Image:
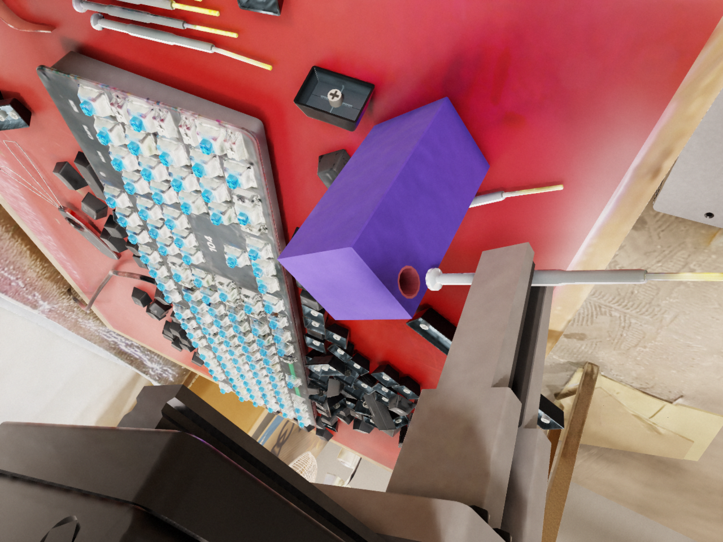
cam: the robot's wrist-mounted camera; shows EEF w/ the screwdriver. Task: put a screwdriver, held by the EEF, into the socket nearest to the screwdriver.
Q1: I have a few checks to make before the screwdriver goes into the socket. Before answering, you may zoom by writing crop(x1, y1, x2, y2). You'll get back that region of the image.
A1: crop(380, 250, 490, 360)
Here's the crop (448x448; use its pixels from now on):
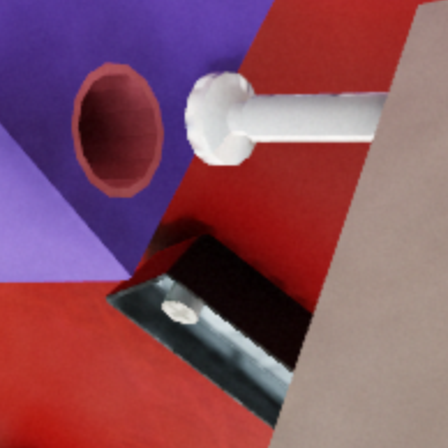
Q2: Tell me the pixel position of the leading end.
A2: (211, 118)
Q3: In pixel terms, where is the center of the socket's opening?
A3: (118, 130)
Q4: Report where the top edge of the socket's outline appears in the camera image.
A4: (113, 71)
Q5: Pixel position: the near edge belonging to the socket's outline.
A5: (78, 133)
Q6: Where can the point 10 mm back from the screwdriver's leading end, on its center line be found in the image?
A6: (317, 117)
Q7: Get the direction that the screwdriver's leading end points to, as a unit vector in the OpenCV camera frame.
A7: [-0.69, 0.02, 0.72]
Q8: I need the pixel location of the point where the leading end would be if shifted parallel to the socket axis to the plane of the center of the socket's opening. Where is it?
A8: (147, 124)
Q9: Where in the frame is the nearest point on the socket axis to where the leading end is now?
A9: (182, 124)
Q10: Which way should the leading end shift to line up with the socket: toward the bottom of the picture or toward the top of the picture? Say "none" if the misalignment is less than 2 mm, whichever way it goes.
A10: none
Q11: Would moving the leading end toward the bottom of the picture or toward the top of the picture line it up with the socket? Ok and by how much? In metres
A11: down, 0.0003 m
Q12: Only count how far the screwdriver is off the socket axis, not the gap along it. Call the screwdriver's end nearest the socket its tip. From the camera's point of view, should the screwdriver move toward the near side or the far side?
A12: Toward the near side.
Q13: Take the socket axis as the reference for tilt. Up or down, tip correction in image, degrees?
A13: Down 3°
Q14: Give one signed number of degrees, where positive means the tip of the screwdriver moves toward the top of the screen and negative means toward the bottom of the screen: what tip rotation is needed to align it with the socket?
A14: -3
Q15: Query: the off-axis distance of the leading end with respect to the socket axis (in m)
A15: 0.0034 m
